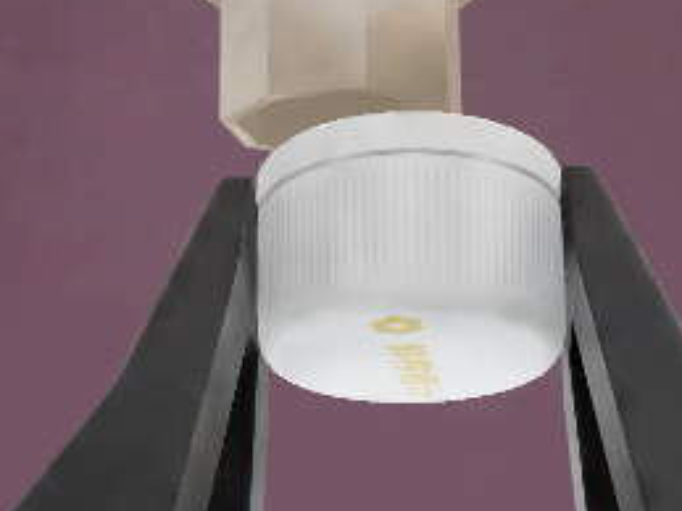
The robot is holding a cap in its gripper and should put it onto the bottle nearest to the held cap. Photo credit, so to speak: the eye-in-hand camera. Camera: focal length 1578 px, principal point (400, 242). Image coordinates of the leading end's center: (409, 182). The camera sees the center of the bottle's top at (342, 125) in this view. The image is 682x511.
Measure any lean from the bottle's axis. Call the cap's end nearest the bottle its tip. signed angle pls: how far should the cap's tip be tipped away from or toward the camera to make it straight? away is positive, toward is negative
-11°
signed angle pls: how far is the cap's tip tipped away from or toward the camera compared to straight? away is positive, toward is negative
+11°
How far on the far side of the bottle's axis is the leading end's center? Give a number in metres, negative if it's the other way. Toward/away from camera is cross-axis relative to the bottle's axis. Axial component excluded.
-0.0036
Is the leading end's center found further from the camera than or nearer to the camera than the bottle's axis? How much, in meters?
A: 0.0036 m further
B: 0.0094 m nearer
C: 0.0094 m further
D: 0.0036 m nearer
D
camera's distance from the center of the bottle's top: 16.8 cm
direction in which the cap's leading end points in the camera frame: [-0.01, -0.92, 0.40]
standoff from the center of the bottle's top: 0.0073 m
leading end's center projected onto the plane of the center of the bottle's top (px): (408, 114)
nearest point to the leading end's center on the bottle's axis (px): (343, 192)
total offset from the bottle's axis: 0.0078 m
